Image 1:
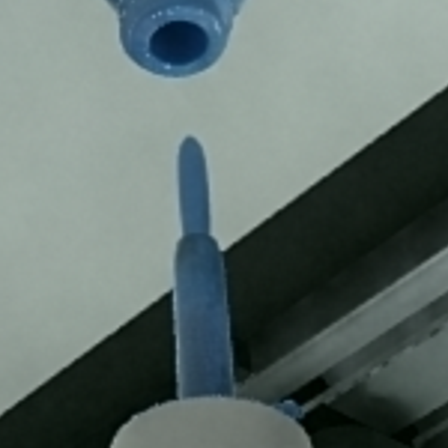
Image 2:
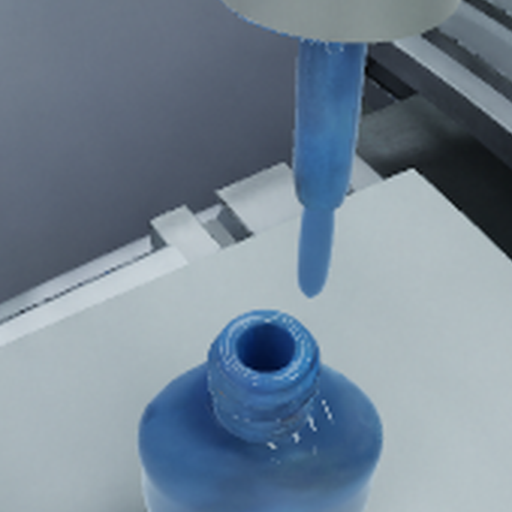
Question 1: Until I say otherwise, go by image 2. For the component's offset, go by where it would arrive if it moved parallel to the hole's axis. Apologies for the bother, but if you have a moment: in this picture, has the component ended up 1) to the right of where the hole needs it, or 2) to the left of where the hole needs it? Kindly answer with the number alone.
1

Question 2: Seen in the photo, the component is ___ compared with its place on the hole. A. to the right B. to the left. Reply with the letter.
A

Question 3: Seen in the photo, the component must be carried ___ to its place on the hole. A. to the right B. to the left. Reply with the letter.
B

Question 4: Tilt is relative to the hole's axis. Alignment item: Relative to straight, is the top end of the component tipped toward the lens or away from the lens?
The top end is tipped 2° toward the lens.

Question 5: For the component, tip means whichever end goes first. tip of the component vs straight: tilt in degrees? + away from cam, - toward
+2°

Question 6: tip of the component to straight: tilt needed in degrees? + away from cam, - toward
-2°
